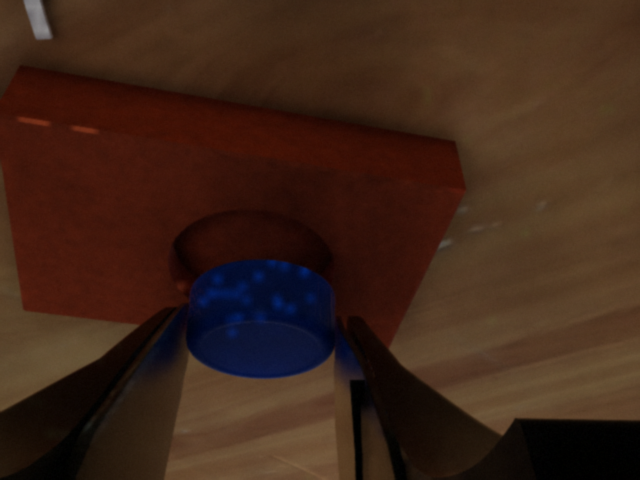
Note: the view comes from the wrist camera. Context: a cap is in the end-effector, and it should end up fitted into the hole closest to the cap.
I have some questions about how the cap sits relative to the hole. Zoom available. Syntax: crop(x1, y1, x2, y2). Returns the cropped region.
crop(100, 100, 480, 480)
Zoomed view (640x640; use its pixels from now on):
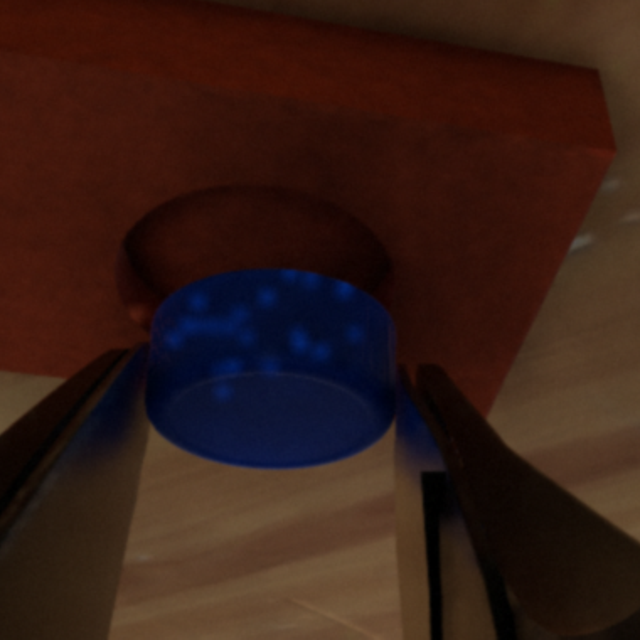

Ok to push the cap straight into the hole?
Not yet. Swing the cap's tail end 8.7 degrees toward the viewer, pivoting on its leading end. Shift the cap 2.9 mm to the left. Then push it straight in.
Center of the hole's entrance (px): (255, 285)
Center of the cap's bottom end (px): (274, 335)
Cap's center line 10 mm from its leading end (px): (271, 407)
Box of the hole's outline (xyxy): [114, 184, 394, 370]
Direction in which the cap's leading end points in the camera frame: [-0.01, -0.81, 0.58]
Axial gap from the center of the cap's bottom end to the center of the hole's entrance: 8.3 mm
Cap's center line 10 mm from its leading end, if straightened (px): (270, 400)
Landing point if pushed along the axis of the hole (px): (277, 285)
